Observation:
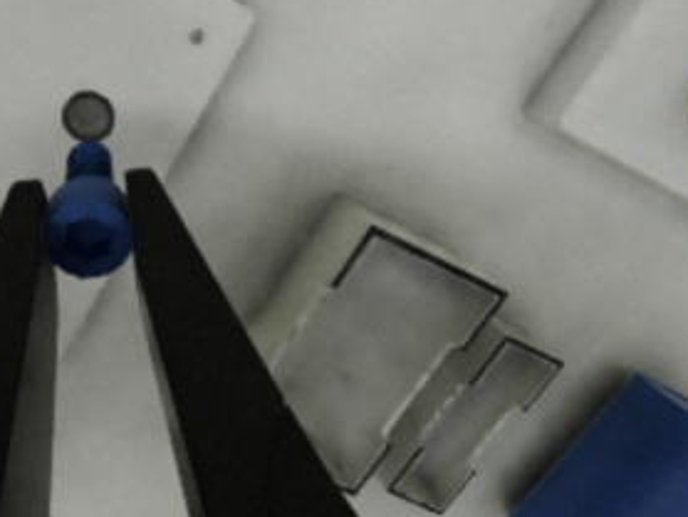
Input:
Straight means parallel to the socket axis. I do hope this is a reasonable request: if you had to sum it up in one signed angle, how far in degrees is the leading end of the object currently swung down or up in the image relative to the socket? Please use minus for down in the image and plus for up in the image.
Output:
+5°
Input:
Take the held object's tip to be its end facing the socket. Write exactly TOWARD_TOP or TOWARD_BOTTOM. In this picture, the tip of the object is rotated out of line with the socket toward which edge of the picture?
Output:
TOWARD_TOP
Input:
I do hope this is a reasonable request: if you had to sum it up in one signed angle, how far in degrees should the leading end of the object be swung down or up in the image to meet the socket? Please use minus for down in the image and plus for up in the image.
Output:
-5°
